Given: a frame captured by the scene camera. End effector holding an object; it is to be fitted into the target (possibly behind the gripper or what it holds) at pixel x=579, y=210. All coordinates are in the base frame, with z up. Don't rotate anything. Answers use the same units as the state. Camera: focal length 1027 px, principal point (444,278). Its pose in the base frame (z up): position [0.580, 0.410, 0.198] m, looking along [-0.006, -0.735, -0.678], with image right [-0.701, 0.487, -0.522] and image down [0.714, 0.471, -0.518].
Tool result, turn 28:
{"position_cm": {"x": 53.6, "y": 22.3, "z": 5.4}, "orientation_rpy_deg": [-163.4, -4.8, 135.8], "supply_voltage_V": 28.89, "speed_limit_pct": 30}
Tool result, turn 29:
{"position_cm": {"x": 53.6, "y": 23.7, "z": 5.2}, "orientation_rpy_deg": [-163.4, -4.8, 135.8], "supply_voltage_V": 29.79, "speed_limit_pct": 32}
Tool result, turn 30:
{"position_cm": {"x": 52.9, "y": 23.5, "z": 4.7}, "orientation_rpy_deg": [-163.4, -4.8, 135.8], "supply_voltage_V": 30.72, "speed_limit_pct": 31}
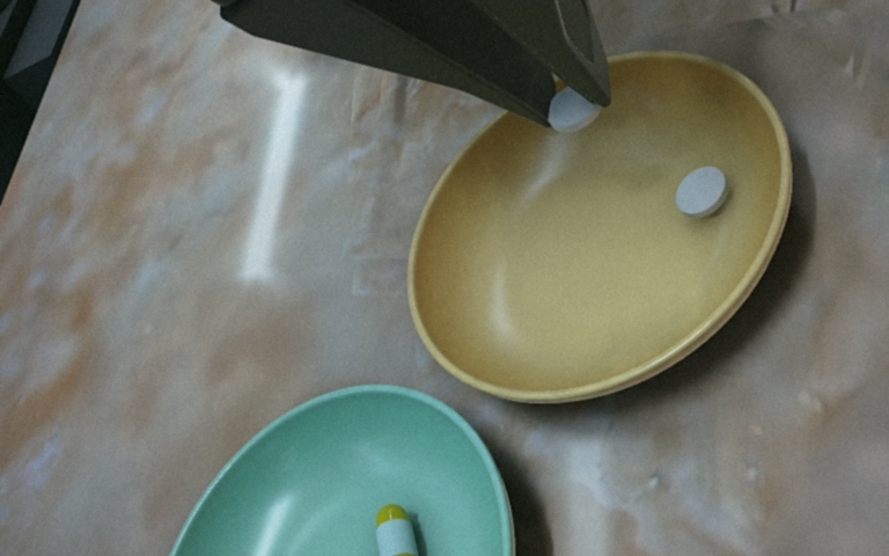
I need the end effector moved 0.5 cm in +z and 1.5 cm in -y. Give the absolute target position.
{"x": 52.9, "y": 22.0, "z": 5.2}
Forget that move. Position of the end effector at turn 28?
{"x": 53.6, "y": 22.3, "z": 5.4}
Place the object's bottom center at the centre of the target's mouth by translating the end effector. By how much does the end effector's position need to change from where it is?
{"x": 1.3, "y": 0.0, "z": -2.2}
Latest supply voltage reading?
30.72 V
